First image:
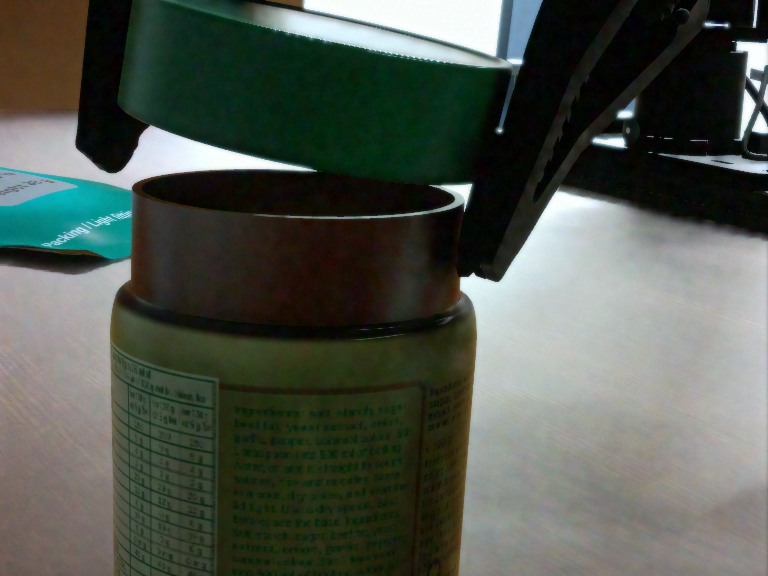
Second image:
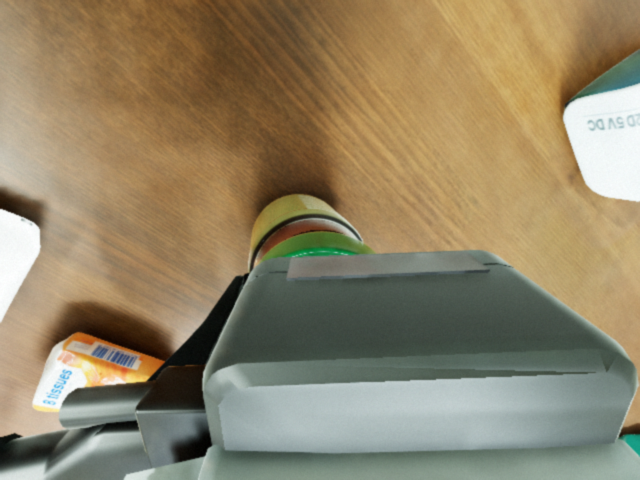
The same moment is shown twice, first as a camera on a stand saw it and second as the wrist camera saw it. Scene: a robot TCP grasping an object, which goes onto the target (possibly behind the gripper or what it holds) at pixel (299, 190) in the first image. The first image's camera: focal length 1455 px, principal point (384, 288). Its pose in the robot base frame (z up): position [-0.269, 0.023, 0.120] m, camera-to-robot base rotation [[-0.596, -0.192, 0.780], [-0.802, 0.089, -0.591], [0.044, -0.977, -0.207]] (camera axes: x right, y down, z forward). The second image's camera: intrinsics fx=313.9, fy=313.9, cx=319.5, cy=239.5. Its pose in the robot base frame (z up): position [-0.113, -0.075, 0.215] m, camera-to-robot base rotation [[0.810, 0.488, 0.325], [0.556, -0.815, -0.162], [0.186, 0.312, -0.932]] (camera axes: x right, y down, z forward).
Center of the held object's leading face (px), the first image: (304, 136)
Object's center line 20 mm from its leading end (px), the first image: (326, 24)
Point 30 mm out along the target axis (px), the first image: (304, 20)
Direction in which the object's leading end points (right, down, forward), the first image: [-0.21, 0.95, 0.24]
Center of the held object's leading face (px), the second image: (321, 301)
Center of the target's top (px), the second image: (317, 288)
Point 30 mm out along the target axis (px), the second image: (331, 324)
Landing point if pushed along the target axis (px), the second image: (317, 291)
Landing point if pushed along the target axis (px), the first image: (302, 190)

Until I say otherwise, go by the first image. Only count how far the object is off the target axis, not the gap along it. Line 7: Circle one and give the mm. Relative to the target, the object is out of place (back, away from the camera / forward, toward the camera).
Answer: Back, away from the camera, 1 mm

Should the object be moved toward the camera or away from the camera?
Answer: toward the camera

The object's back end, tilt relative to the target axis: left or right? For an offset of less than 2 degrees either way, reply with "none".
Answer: Right

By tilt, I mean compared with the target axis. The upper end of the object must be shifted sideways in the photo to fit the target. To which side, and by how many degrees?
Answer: Left, 9°

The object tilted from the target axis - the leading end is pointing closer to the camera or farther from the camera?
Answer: Farther

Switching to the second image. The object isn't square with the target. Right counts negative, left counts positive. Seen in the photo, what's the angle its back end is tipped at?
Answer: 9°

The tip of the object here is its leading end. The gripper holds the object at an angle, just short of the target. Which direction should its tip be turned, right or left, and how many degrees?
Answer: Left, 9 degrees

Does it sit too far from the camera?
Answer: Yes.

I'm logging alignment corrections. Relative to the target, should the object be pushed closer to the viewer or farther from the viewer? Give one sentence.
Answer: It should be pushed closer to the viewer.

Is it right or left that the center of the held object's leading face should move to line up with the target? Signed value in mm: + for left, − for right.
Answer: 0
